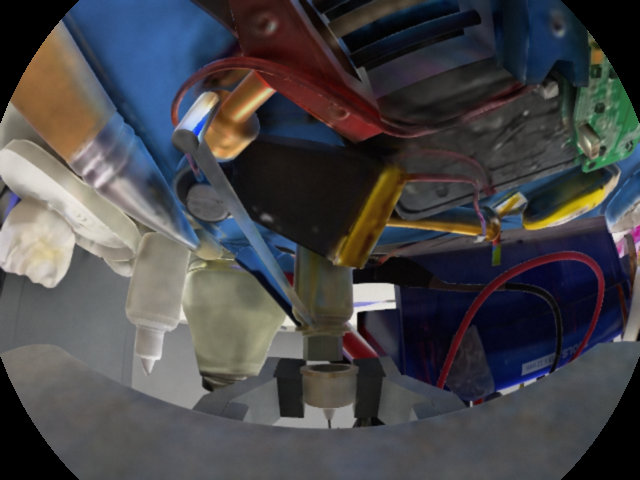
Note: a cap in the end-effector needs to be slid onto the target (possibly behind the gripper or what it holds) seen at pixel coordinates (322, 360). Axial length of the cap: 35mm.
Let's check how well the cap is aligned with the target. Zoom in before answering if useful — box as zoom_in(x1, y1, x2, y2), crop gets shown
zoom_in(270, 340, 370, 440)
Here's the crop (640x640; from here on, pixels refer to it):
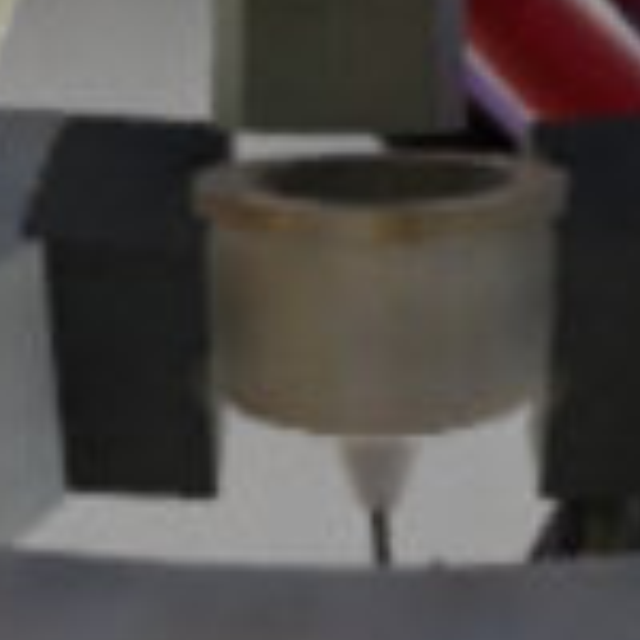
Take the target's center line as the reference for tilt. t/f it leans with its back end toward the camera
false
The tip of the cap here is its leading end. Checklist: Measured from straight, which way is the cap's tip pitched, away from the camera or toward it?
The tip is pitched 5.4° toward the camera.
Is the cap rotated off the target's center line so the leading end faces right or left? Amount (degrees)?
0.2° left
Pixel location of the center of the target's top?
[338, 130]
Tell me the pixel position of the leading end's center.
[378, 178]
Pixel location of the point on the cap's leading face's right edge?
[564, 172]
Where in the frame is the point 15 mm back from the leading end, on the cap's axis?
[378, 434]
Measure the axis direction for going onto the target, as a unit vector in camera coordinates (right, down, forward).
[0.01, -0.89, 0.45]
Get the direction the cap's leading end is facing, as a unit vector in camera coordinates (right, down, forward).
[0.00, -0.93, 0.37]
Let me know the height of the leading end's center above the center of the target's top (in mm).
2.5
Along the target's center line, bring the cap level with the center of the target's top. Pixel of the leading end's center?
[378, 131]
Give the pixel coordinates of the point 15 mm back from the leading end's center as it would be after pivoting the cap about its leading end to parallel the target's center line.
[377, 442]
